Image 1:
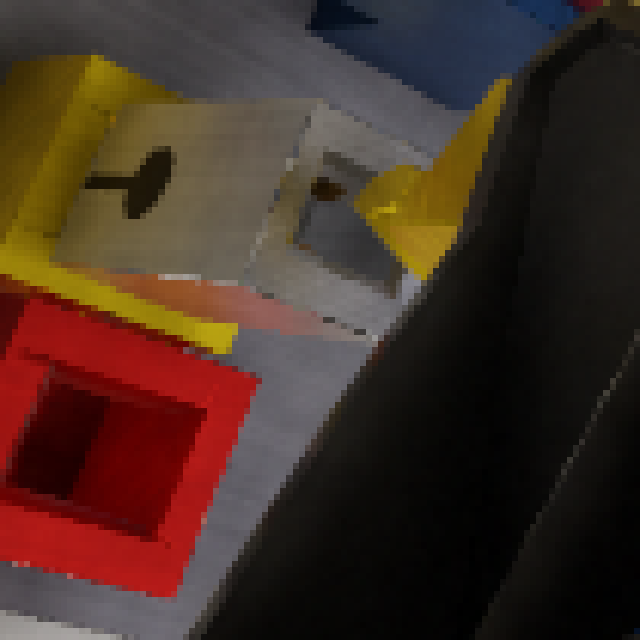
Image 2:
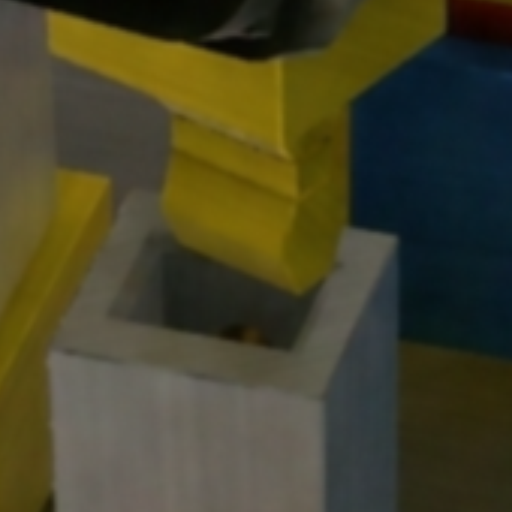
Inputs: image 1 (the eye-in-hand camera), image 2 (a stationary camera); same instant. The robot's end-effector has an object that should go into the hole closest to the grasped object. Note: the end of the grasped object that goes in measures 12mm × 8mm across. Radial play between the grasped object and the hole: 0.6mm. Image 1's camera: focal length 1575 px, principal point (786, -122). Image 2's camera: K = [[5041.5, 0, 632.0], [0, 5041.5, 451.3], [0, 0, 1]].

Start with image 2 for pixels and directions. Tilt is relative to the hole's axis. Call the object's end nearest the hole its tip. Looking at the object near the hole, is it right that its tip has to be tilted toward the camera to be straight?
No

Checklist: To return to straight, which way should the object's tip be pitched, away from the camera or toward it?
The tip should be pitched 3.3° away from the camera.

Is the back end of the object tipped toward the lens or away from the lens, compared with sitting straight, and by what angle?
Away from the lens, 3.3°

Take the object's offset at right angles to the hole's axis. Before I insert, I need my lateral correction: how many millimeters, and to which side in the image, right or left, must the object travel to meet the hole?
2.3 mm, left

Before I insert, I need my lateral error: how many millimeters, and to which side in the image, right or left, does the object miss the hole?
2.3 mm, right

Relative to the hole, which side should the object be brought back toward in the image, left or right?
Left

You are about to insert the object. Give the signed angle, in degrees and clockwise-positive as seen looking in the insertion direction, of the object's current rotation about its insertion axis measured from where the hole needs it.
+21.3°
